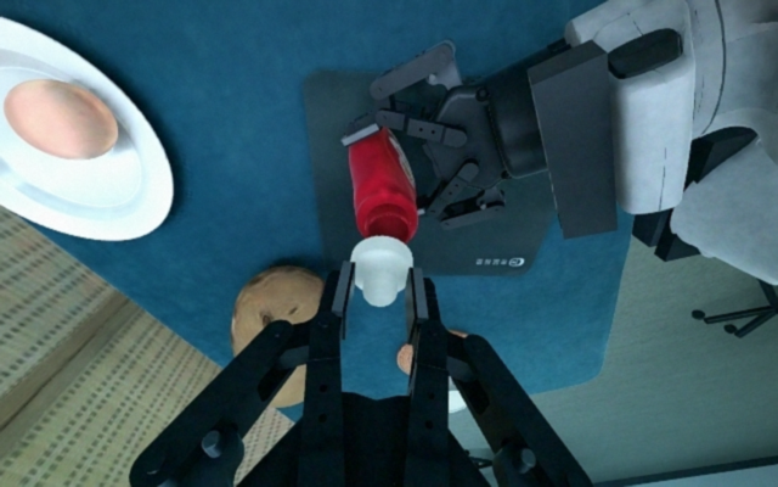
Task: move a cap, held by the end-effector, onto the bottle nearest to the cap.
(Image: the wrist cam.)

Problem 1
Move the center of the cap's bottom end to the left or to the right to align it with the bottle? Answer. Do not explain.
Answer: right
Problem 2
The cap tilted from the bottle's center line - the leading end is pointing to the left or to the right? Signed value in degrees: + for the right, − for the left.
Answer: 4.1
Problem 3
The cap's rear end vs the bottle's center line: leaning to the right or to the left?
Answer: left
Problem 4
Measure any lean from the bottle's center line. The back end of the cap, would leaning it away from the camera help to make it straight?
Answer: No
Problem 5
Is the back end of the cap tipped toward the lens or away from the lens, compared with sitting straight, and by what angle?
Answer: Away from the lens, 2.8°
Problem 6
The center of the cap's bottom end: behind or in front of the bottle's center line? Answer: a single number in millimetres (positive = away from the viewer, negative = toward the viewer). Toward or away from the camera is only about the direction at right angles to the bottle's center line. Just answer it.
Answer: 12
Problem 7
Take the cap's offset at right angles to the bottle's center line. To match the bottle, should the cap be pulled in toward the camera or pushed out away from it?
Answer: Pulled in
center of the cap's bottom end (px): [382, 259]
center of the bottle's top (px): [388, 233]
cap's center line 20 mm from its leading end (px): [380, 283]
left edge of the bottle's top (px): [364, 234]
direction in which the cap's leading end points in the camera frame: [0.02, -0.63, 0.78]
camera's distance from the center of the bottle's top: 17.7 cm
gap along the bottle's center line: 12 mm
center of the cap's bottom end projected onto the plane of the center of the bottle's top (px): [381, 248]
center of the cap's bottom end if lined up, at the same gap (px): [389, 243]
